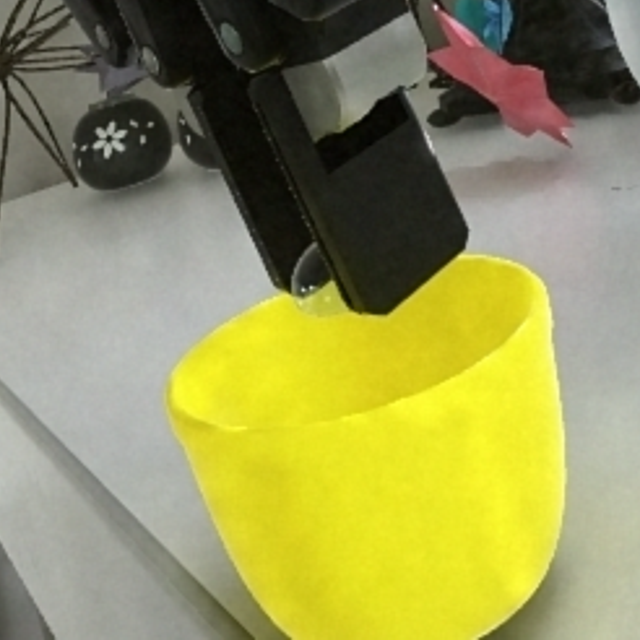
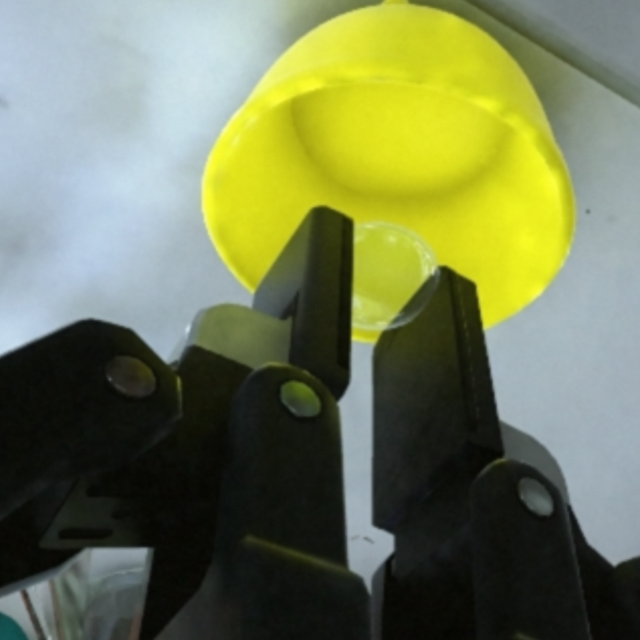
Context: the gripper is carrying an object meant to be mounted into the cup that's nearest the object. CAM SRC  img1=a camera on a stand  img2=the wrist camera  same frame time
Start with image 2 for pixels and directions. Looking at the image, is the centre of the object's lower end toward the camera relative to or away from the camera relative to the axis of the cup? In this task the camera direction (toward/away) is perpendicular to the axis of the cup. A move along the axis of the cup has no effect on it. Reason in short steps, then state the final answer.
Image 2: leading end at [375, 266], cup at [382, 229]
Image 1: leading end at [357, 286], cup at [353, 328]
Let g be the gap along the axis, d the offset away from image 2's camera, and s the offset to the right in image 2
s ≈ -0.2 mm
In image 2 it looks 5.9 mm out along the axis: 0.69 g + 0.73 d = 5.9
In image 1 it looks 5.4 mm out along the axis: 0.95 g + 0.26 d + 0.19 s = 5.4
Solving: g = 4.7 mm, d = 3.6 mm
Final answer: Away
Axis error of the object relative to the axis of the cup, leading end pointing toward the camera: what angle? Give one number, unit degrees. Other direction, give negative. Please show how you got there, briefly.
If it were straight, the object would be seen about 46° from end-on
It's seen about 36° from end-on
Its tail end leans 46 - 36 = 10° toward the camera, so its leading end points away from the camera
Final answer: -10
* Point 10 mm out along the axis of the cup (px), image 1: [335, 261]
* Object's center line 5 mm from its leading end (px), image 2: [375, 285]
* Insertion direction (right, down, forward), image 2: [0.14, -0.73, 0.67]
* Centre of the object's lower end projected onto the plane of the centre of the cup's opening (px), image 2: [378, 245]
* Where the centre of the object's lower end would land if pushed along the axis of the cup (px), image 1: [365, 317]
